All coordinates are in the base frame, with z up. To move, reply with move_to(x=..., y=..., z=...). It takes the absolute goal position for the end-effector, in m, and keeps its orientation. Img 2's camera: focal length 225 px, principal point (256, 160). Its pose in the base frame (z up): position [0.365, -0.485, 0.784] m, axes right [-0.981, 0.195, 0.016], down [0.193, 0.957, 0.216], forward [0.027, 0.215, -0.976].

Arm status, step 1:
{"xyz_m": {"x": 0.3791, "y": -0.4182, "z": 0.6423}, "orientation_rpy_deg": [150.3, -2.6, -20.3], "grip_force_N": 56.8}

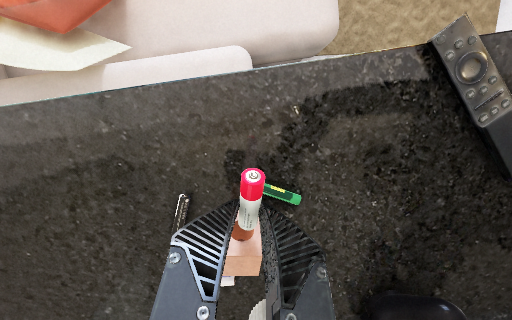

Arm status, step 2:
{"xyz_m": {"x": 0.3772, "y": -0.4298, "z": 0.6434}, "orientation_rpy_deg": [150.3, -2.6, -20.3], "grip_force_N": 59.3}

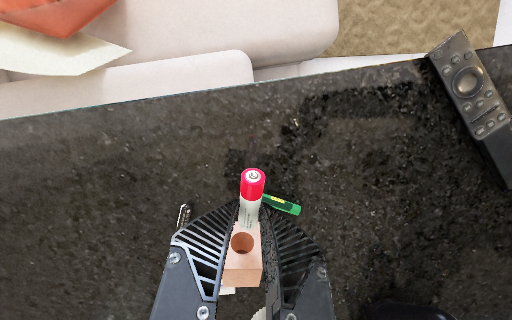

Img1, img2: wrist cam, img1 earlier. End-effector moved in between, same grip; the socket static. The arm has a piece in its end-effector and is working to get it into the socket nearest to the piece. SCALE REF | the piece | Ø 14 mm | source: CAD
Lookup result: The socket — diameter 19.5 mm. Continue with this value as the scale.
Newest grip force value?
59.3 N
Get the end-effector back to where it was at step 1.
move_to(x=0.3791, y=-0.4182, z=0.6423)
